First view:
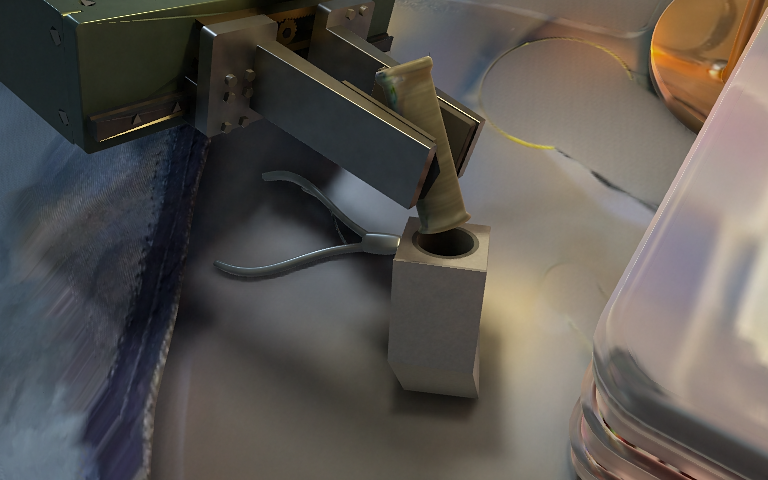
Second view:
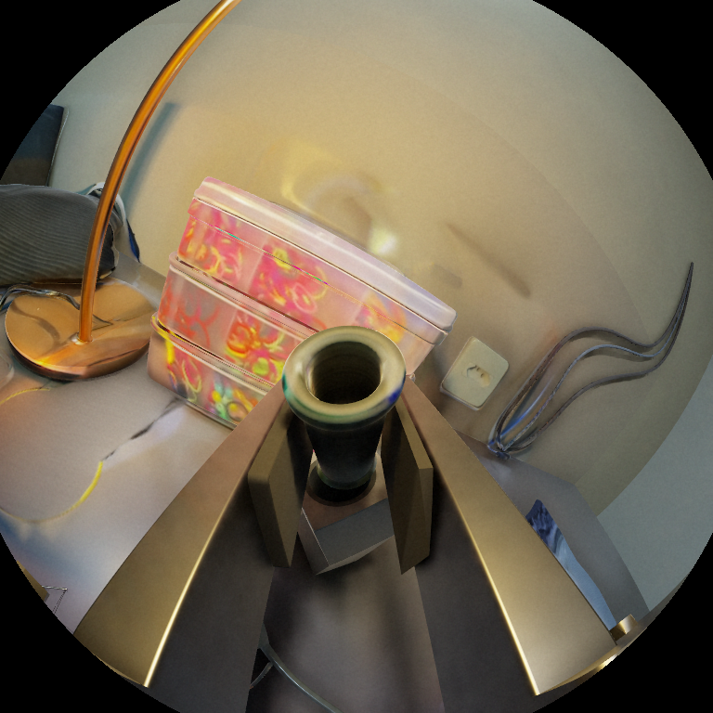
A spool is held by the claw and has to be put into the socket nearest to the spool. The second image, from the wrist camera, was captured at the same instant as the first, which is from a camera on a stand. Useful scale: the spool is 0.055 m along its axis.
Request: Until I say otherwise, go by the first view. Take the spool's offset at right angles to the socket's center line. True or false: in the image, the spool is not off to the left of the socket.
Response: False
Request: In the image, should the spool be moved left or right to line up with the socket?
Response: Right
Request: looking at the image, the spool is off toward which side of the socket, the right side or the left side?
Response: the left side
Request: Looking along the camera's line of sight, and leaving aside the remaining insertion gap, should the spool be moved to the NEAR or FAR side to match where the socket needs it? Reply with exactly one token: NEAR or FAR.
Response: FAR
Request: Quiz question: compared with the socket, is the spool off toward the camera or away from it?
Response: Toward it
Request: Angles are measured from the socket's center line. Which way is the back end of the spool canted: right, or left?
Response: It's canted left.
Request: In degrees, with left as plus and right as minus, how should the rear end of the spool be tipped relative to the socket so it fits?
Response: -21°
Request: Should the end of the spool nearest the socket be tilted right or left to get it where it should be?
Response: left
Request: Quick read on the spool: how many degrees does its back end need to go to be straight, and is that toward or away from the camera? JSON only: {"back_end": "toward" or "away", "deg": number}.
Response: {"back_end": "toward", "deg": 10}
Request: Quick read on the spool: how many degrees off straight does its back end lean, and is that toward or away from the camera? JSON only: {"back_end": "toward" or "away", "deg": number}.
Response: {"back_end": "away", "deg": 10}
